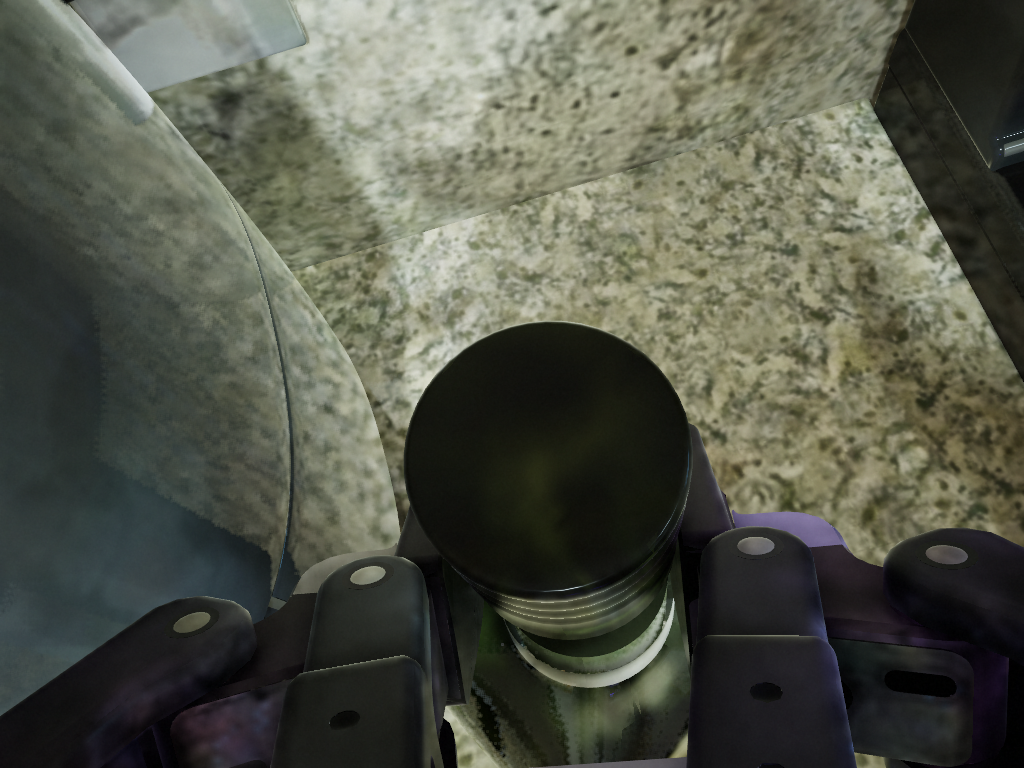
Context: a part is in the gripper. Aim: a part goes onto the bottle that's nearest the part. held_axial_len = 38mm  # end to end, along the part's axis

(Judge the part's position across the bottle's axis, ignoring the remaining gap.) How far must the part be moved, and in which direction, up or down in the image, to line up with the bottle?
1.7 mm down
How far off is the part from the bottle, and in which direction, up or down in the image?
1.7 mm up
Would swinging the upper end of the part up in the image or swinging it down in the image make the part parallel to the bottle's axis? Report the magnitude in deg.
Up, 1°
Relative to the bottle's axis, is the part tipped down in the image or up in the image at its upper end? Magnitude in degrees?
Down, 1°
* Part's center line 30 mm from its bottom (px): (550, 470)
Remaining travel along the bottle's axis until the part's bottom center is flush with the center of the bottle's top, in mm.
Can't tell exactly from nearly end-on: probably 9 to 25 mm. A side view would settle it.
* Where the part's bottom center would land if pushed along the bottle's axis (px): (574, 558)
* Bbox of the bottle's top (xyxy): [497, 487, 667, 657]
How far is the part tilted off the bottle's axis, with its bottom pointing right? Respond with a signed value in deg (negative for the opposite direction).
+1
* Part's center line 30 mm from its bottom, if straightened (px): (553, 464)
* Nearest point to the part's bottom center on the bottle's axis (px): (575, 540)
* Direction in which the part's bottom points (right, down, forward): [0.12, 0.36, 0.93]
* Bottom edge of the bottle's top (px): (584, 658)
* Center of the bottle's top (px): (581, 569)
